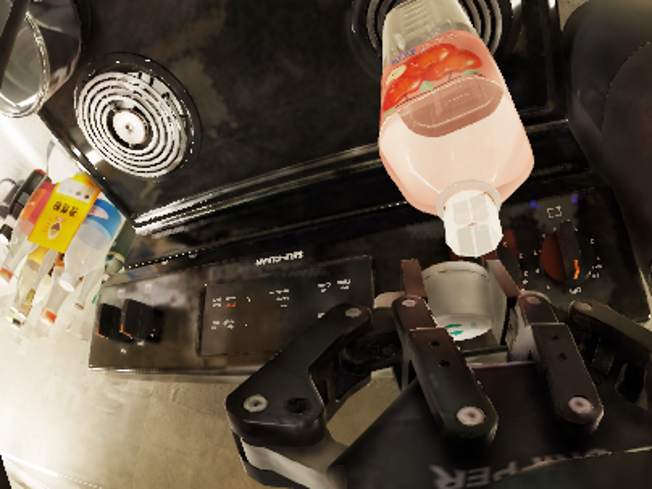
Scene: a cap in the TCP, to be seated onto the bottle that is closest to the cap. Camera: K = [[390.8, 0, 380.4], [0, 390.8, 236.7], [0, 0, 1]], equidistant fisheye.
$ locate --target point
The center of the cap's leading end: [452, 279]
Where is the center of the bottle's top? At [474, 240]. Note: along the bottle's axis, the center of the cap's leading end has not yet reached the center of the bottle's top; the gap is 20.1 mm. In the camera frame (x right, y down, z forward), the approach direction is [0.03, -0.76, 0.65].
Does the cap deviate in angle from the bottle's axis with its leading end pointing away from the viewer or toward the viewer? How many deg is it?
toward, 6°
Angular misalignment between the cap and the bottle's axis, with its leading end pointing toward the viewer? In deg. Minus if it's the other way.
6
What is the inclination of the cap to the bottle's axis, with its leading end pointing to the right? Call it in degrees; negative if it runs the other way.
0
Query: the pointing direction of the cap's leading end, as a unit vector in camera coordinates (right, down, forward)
[0.00, -0.82, 0.58]
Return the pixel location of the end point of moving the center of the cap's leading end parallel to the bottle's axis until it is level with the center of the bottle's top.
[448, 243]
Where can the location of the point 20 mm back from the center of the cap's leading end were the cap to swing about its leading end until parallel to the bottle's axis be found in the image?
[456, 319]
